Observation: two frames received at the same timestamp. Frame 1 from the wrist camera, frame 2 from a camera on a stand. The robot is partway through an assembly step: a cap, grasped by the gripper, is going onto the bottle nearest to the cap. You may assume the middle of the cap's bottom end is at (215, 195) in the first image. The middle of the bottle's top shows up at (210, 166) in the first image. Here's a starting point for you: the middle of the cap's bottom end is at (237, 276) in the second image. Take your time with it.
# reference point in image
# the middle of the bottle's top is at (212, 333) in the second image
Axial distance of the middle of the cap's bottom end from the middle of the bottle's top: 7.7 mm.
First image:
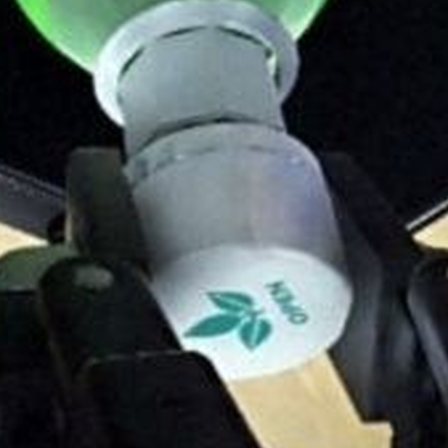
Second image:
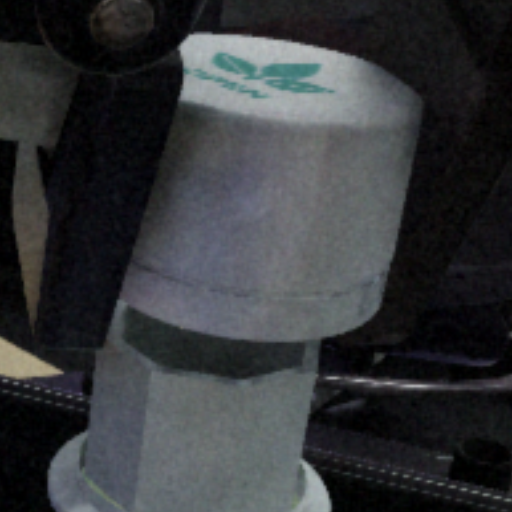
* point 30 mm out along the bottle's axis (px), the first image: (240, 345)
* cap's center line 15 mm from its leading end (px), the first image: (231, 282)
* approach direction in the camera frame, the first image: [0.00, -0.69, 0.72]
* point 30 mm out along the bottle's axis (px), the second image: (253, 47)
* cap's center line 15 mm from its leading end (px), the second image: (260, 133)
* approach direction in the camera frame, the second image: [-0.11, 0.88, 0.45]
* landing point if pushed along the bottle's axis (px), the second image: (227, 344)
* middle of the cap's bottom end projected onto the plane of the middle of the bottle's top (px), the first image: (208, 153)
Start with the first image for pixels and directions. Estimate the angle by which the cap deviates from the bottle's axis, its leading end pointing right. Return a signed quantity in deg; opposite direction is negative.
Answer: -1
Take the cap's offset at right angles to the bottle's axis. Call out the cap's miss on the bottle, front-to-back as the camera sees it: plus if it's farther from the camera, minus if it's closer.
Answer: -2.9 mm
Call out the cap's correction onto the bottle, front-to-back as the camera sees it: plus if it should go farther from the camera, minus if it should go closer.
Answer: +2.9 mm
